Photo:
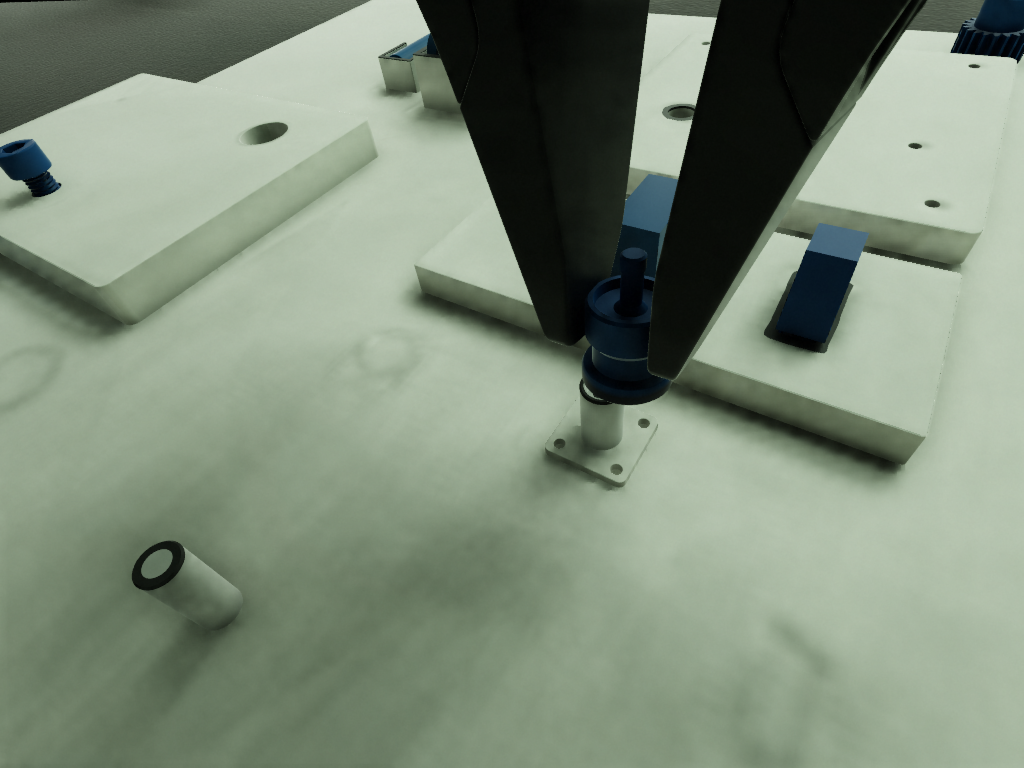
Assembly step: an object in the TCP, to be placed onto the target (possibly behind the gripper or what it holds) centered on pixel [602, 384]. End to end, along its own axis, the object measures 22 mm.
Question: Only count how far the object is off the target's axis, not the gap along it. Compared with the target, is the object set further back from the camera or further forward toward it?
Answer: Further forward
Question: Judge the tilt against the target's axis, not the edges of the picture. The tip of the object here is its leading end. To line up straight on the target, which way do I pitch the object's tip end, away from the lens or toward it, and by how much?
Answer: Away from the lens, 6°
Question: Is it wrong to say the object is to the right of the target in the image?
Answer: No
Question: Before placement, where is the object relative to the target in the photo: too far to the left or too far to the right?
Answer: It's too far to the right.
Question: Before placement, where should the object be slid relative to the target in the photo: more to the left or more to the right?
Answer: It should be slid more to the left.
